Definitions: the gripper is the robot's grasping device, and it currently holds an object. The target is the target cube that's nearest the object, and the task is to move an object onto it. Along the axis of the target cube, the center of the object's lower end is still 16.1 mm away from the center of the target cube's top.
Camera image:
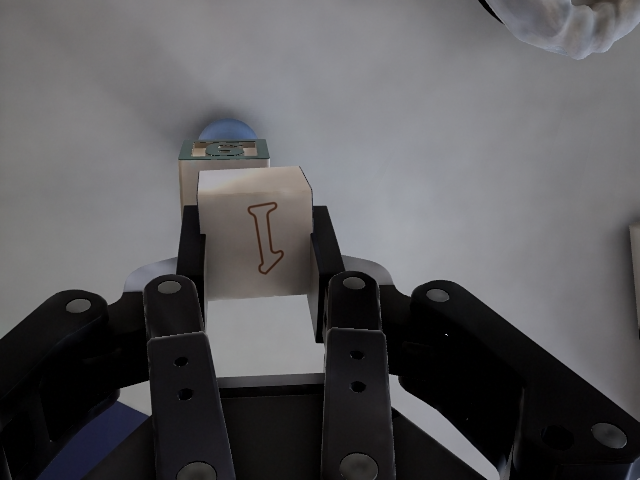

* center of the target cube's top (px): [225, 203]
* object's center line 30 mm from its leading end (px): [255, 247]
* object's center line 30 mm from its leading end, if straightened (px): [255, 248]
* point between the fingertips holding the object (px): [256, 234]
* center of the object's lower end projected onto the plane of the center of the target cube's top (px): [251, 200]
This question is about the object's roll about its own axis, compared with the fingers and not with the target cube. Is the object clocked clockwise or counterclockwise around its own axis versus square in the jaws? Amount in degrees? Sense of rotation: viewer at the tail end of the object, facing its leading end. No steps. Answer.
counterclockwise, 3°
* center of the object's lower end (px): [252, 215]
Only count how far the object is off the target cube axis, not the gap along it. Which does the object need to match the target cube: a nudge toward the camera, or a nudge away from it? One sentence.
It needs a nudge away from the camera.
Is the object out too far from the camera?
No
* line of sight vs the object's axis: 17°
